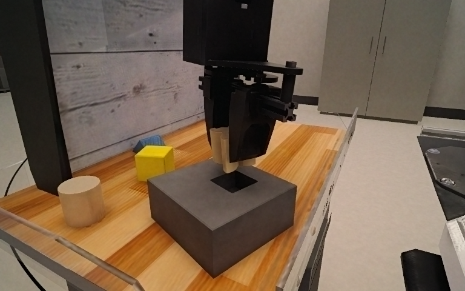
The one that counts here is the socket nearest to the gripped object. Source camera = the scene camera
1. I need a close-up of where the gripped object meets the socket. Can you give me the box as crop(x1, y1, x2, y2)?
crop(190, 120, 290, 220)
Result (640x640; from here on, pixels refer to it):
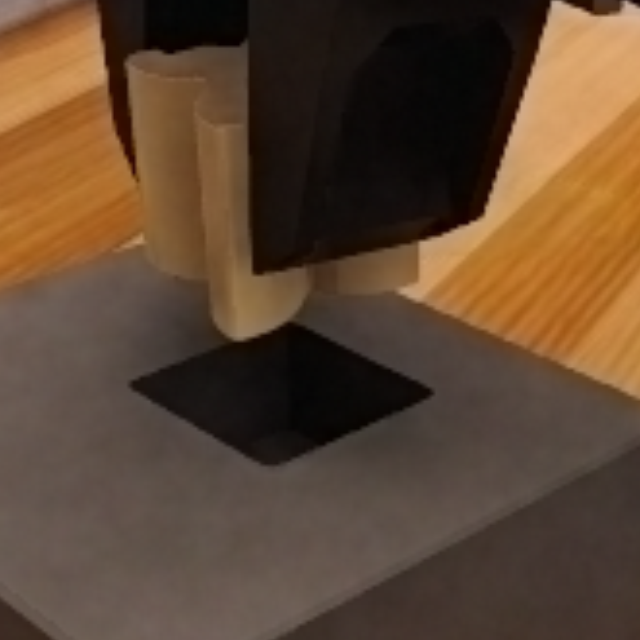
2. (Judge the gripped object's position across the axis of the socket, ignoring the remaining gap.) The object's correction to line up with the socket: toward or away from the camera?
Toward
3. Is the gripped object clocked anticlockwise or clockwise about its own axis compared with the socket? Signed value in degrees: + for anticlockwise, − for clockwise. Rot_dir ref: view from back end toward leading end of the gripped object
-13
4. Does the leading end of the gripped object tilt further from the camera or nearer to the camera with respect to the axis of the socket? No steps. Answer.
further
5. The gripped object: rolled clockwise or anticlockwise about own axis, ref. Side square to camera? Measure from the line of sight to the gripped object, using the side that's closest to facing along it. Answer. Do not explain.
anticlockwise
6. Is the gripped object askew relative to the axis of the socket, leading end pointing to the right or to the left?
right
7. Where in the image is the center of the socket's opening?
(280, 388)
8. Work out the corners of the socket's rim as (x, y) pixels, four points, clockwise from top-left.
(121, 383), (289, 319), (440, 393), (269, 469)
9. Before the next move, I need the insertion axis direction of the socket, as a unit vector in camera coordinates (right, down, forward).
[0.00, 0.94, 0.35]
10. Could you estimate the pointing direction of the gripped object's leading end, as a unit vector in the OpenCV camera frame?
[0.06, 0.90, 0.43]
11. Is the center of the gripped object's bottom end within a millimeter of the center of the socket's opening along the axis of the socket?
no
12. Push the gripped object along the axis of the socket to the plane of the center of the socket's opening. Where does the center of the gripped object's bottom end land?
(279, 374)
